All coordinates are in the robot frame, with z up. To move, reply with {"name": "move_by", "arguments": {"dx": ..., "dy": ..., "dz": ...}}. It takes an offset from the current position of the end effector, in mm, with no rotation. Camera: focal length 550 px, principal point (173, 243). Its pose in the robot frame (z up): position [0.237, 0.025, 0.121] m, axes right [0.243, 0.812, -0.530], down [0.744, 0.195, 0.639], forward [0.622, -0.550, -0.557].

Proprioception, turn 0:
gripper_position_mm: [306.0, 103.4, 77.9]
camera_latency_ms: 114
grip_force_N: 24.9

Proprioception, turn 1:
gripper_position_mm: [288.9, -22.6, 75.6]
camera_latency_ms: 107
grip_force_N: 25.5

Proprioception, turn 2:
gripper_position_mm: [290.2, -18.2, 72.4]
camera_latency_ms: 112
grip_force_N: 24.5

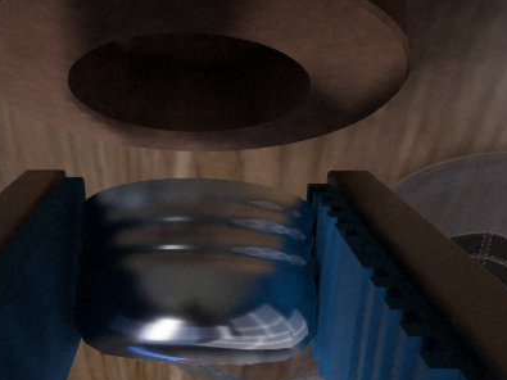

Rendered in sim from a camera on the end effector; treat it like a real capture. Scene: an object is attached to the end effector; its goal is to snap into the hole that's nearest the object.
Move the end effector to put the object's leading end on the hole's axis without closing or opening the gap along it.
{"name": "move_by", "arguments": {"dx": -1.9, "dy": -0.6, "dz": 1.9}}
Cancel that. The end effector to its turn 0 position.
{"name": "move_by", "arguments": {"dx": 15.8, "dy": 121.6, "dz": 5.5}}
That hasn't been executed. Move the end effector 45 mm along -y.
{"name": "move_by", "arguments": {"dx": 0.0, "dy": -45.0, "dz": 0.0}}
